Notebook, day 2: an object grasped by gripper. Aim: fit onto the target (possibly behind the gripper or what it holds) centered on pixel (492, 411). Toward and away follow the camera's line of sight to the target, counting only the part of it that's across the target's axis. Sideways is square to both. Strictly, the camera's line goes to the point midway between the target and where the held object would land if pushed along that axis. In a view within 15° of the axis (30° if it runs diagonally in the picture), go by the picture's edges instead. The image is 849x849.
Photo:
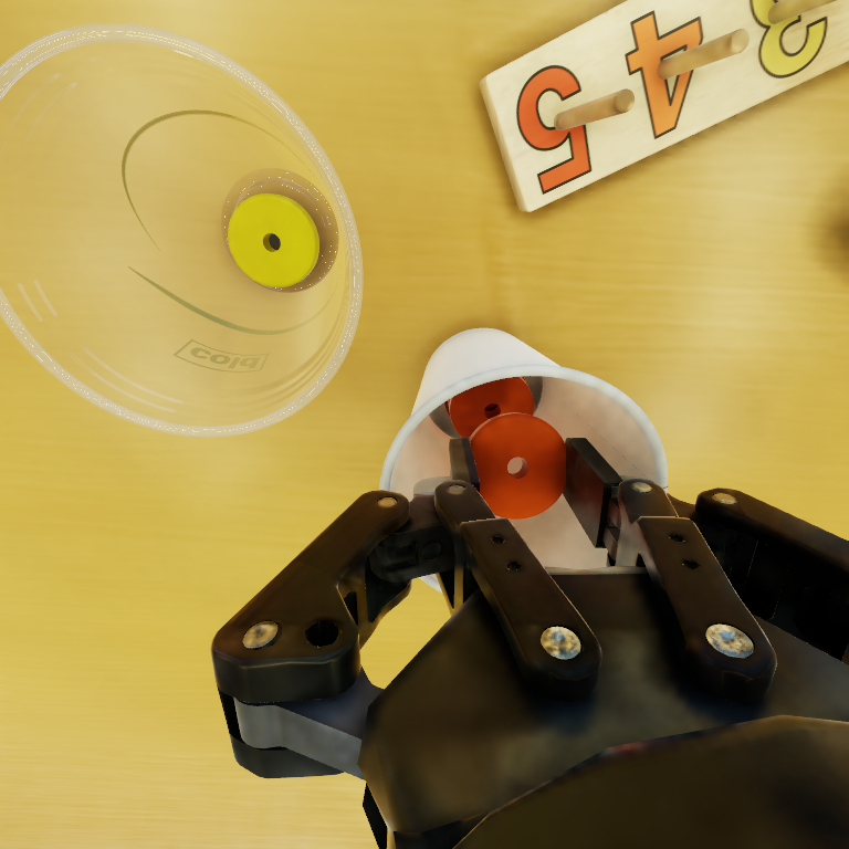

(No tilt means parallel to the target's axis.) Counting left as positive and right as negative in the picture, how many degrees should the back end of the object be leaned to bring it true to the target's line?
8.6°

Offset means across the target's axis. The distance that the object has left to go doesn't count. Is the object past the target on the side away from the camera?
Yes

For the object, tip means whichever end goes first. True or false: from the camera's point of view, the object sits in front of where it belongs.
False

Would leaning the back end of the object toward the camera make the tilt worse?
Yes
